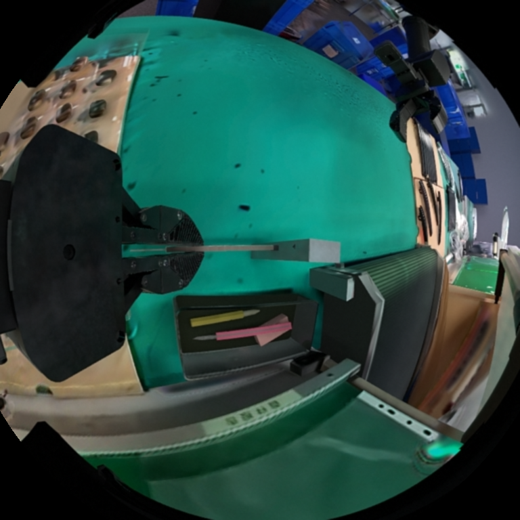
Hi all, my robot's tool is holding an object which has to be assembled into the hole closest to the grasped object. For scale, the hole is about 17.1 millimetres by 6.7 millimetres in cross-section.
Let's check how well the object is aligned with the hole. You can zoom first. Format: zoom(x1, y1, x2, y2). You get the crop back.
zoom(210, 180, 310, 280)
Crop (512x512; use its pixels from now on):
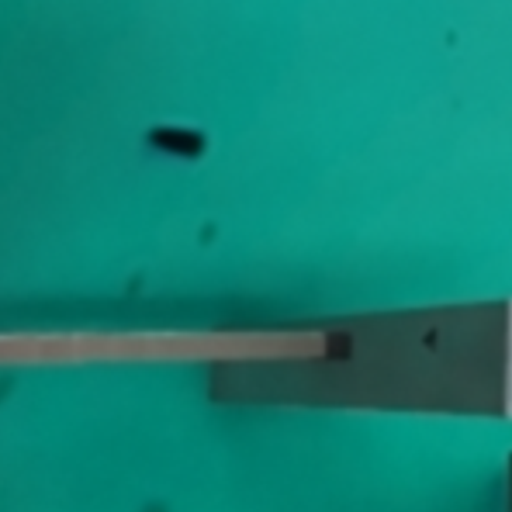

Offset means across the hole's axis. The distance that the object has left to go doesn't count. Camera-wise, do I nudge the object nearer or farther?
nearer

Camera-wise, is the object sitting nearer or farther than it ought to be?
farther
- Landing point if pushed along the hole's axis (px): [324, 345]
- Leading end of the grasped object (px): [310, 344]
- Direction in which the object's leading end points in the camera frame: [0.90, -0.03, 0.44]
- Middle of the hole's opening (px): [330, 345]
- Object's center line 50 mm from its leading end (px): [86, 347]

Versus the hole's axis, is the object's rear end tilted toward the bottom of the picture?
Yes
